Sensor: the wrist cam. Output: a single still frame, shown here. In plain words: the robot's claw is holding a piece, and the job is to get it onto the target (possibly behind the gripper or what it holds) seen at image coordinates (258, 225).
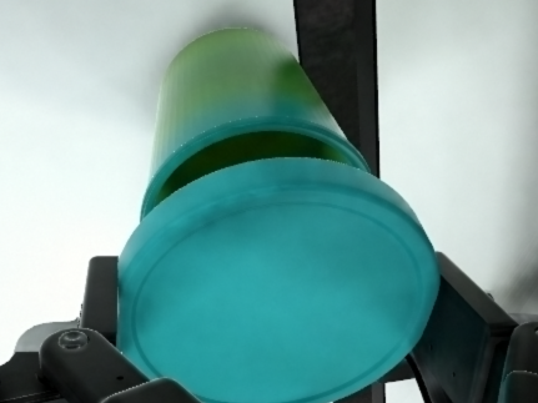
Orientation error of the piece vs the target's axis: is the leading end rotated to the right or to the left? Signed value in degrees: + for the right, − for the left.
-1
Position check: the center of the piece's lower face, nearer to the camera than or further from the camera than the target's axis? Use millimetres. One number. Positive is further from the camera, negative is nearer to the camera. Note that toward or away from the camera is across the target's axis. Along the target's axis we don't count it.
-10.5
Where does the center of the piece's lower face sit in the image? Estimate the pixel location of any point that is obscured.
(268,289)
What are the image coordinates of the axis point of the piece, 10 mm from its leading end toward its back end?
(275,319)
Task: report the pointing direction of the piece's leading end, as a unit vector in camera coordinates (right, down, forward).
[-0.04, -0.65, 0.76]
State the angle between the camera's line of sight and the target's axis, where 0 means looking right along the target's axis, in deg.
40
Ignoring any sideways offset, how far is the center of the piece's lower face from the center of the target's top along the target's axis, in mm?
35.8 mm
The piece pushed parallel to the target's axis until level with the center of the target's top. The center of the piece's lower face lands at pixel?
(249,197)
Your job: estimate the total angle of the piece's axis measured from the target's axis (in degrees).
1
